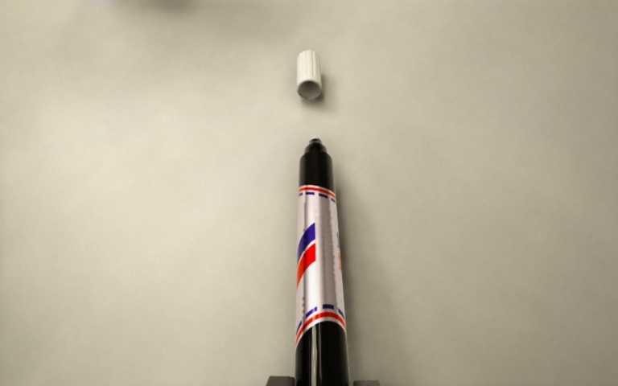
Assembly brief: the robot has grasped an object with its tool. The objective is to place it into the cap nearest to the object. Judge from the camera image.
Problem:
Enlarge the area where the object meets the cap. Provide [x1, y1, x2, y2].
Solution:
[220, 30, 390, 200]
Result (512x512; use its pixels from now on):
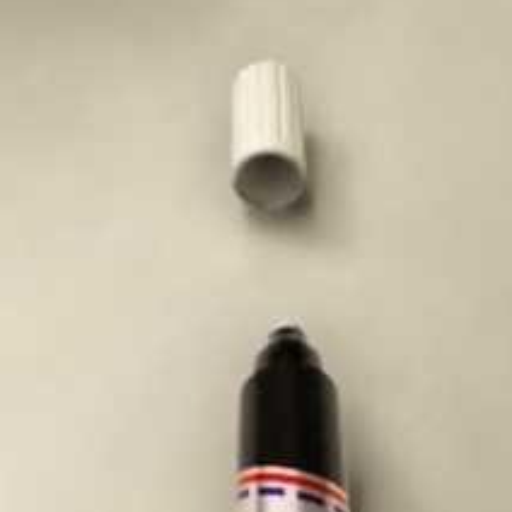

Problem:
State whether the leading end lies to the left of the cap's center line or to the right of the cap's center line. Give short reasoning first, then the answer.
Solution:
Leading end at (286, 323), cap at (268, 180)
Gap along the axis ≈ 38.2 mm
Pushed straight in, it lands at (281, 171)
Its miss has a component of 13.2 px to the right
Scale that way ≈ 5.59 px/mm
Offset = 13.2 / 5.59 = 2.4 mm
Answer: Right

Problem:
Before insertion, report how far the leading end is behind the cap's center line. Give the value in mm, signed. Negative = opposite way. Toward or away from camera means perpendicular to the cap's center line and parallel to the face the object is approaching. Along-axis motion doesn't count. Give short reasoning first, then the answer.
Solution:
Leading end at (286, 323), cap at (268, 180)
Gap along the axis ≈ 38.2 mm
Pushed straight in, it lands at (281, 171)
Its miss has a component of 8.5 px toward the viewer
Scale that way ≈ 4.5 px/mm
Offset = 8.5 / 4.5 = 1.9 mm
Answer: -1.9

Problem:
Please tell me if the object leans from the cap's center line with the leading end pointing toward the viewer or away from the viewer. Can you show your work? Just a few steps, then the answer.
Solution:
If it were straight, the object would be seen about 45° from end-on
It's seen about 33° from end-on
Its back end leans 45 - 33 = 12° toward the viewer, so its leading end points away from the viewer
Answer: Away

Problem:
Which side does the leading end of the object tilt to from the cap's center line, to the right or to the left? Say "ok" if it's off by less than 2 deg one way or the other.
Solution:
ok

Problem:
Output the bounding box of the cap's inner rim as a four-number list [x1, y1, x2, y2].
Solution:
[237, 154, 300, 205]

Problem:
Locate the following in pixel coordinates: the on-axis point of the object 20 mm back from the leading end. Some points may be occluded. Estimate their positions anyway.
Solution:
(289, 397)

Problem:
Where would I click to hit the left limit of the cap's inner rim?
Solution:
(236, 181)

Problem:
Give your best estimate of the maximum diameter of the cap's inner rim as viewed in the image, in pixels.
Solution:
64 px

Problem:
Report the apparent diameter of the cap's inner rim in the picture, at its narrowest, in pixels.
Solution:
51 px

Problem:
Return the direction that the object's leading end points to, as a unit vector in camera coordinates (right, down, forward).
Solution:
[-0.01, -0.65, 0.76]

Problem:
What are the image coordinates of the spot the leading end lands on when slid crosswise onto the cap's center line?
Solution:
(272, 332)

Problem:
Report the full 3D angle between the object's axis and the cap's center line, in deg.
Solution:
11 deg
